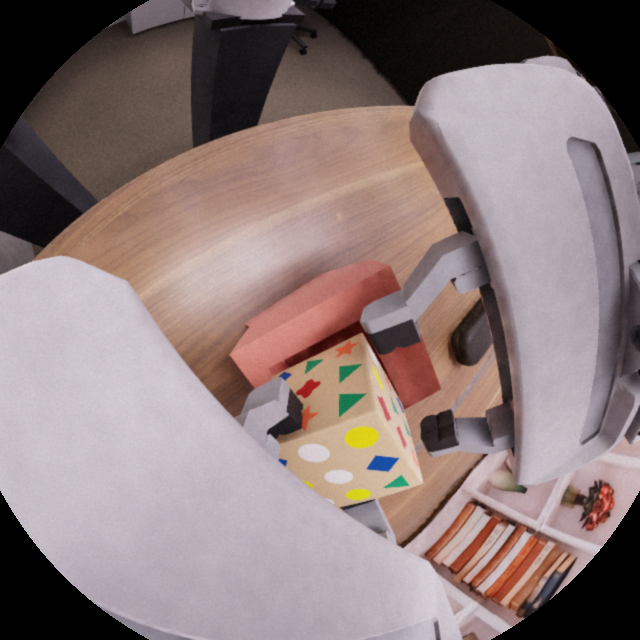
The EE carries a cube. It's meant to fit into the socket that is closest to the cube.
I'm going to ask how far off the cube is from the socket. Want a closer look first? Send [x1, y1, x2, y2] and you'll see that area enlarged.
[180, 240, 460, 520]
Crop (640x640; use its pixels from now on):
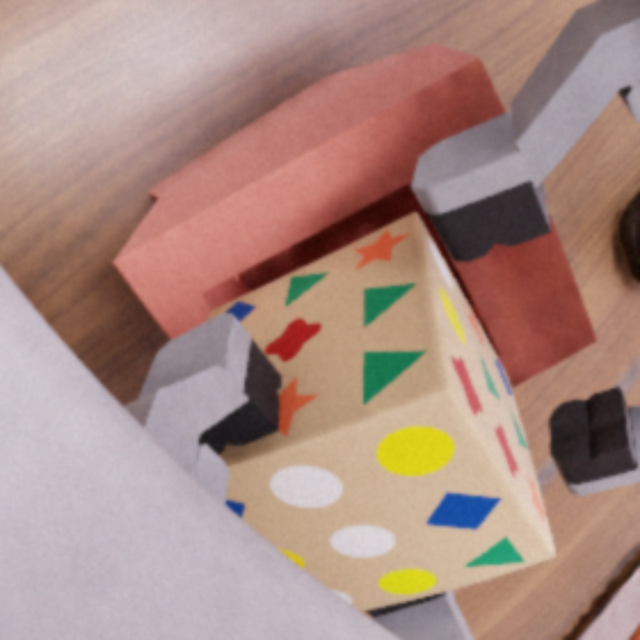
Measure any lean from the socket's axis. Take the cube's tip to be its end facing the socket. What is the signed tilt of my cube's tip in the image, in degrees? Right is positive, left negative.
6°
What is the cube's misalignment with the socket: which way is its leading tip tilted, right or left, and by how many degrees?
Right, 6 degrees
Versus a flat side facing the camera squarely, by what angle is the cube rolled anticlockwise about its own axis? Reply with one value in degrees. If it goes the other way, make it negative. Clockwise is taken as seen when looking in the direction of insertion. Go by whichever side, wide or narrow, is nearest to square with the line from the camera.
29
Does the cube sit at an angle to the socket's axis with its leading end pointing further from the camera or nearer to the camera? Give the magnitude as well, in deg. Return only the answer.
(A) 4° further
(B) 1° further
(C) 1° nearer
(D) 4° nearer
D
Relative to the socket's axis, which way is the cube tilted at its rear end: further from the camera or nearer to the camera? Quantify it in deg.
Further, 4°
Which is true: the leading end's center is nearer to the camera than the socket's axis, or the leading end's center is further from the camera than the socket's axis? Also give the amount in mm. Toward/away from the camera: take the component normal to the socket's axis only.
Further, 2 mm
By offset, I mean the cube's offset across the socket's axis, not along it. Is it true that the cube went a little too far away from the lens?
Yes
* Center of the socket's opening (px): (359, 330)
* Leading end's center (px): (365, 347)
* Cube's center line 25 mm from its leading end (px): (364, 419)
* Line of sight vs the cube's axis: 39°
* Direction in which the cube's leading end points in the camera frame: [0.07, -0.38, 0.92]
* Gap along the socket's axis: 4 mm
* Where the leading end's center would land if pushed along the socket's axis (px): (363, 338)
